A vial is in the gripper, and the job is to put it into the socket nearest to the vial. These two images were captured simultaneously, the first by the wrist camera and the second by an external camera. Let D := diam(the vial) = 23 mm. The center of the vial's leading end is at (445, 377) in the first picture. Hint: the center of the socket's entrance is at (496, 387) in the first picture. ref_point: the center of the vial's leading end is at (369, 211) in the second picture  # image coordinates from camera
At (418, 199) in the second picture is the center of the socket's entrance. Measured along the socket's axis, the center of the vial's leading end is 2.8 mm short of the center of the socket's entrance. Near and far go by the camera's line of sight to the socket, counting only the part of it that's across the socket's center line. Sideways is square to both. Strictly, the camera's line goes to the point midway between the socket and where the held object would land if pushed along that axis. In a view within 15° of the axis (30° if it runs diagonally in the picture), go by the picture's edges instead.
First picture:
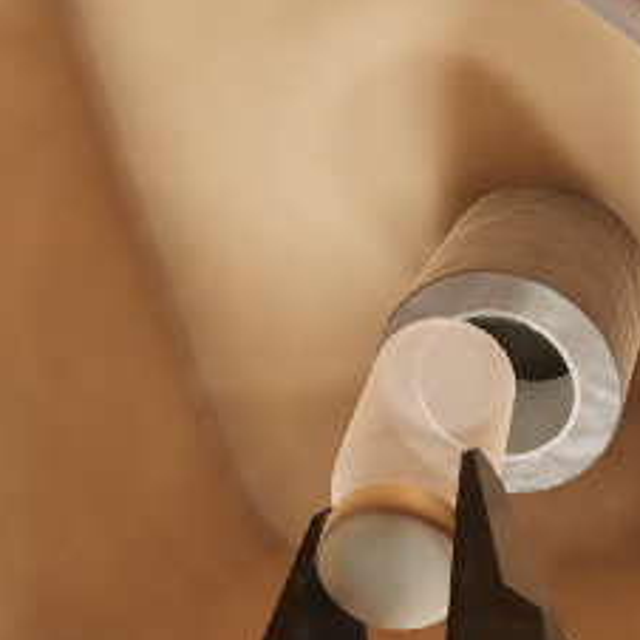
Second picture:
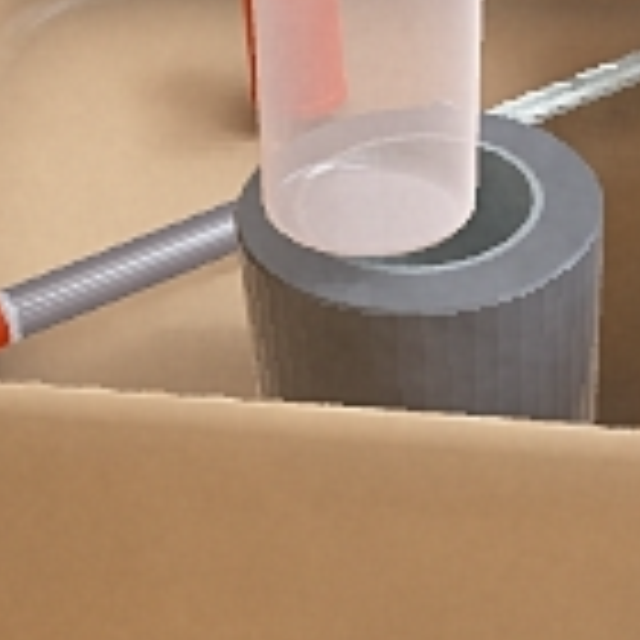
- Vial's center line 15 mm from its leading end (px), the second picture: (368, 83)
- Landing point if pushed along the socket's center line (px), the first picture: (450, 369)
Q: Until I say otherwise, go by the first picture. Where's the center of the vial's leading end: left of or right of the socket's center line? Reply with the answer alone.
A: Left
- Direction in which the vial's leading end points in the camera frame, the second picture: [0.00, 0.84, 0.54]
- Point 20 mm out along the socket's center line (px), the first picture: (466, 450)
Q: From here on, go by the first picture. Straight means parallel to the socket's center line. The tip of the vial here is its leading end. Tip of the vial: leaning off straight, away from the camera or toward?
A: Away
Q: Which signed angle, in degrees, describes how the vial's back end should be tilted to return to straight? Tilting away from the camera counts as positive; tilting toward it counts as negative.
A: +3°
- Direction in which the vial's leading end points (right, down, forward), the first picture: [0.10, -0.53, 0.84]
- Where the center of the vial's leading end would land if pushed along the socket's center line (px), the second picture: (370, 232)
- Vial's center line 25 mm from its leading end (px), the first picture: (422, 459)
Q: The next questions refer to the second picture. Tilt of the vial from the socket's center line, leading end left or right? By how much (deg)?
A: 3° left
